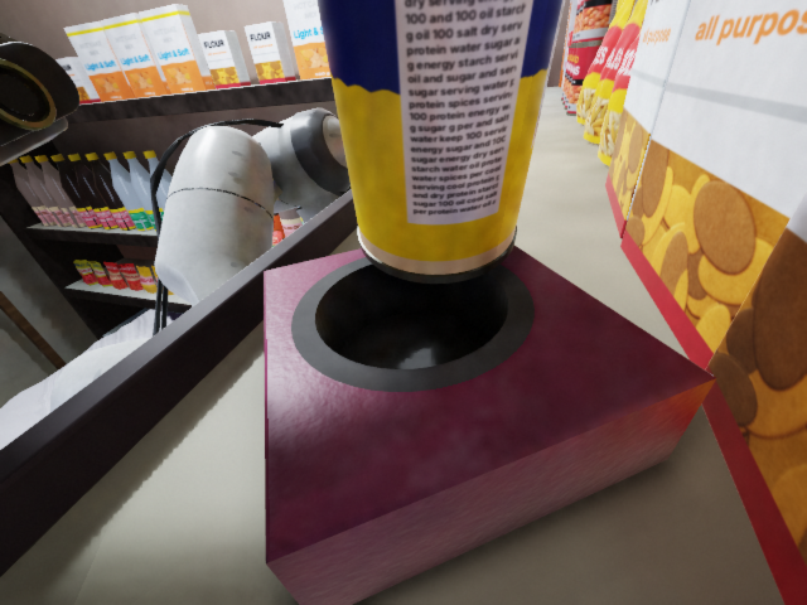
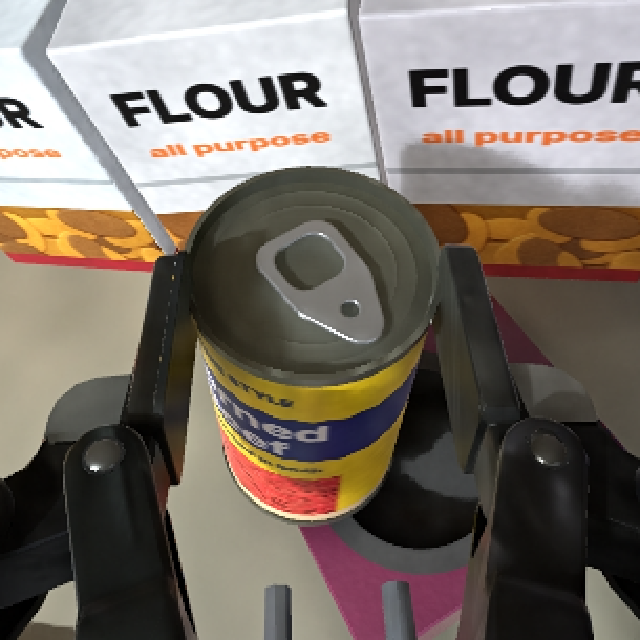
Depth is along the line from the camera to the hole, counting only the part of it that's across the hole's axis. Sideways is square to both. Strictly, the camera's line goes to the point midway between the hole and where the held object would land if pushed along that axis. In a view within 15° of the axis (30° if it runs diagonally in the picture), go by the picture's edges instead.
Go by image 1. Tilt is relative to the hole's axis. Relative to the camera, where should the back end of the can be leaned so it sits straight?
Away from the camera
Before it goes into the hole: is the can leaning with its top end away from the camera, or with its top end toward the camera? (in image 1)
toward
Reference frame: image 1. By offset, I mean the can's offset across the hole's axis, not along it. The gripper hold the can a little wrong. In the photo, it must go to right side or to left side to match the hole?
Left side
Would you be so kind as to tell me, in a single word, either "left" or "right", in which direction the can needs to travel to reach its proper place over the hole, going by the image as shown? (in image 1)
left
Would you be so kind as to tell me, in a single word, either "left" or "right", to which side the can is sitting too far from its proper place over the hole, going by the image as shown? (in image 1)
right
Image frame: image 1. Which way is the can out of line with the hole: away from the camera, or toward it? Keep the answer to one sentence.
It is out of line away from the camera.
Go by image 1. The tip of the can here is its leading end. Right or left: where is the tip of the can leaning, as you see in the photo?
left
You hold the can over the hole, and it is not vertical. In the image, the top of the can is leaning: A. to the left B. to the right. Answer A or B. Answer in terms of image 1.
B
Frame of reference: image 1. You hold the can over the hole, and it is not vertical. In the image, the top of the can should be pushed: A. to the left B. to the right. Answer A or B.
A
